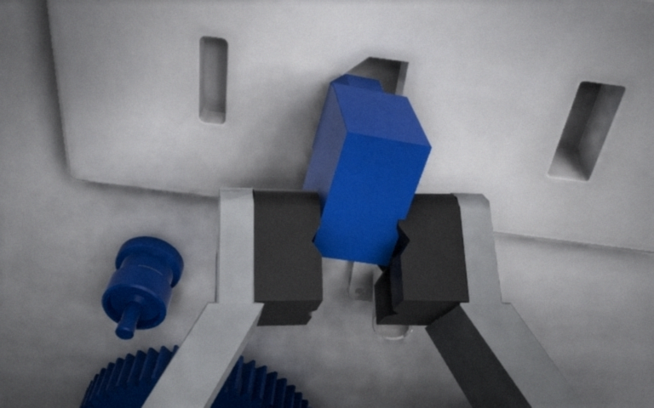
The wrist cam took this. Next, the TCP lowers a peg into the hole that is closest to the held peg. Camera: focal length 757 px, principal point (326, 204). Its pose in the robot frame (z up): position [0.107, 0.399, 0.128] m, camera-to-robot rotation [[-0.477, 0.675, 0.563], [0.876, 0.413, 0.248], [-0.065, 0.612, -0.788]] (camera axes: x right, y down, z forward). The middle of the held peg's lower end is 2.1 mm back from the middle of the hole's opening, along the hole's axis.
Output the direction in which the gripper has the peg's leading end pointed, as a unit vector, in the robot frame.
[0.16, -0.12, -0.98]
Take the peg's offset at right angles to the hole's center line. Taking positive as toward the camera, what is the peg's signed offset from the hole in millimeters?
-1 mm
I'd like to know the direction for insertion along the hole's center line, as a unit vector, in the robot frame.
[0.00, 0.00, -1.00]
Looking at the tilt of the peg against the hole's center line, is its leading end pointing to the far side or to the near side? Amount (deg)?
Far side, 5.0 degrees
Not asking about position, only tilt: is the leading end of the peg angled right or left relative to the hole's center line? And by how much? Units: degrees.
Left, 10.4 degrees
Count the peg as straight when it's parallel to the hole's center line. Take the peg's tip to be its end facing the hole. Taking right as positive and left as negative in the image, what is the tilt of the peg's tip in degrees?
-10.4°
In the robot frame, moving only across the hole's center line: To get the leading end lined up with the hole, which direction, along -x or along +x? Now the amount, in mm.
-x, 3 mm
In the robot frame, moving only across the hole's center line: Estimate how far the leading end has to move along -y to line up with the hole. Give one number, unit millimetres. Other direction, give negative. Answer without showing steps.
-3
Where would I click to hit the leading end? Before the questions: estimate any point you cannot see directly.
(343, 119)
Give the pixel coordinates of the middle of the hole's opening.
(369, 107)
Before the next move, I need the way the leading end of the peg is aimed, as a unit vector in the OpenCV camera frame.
[-0.12, -0.54, 0.83]
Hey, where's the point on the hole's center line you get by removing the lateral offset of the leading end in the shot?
(369, 113)
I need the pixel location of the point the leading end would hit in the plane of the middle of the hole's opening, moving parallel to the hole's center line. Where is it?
(343, 113)
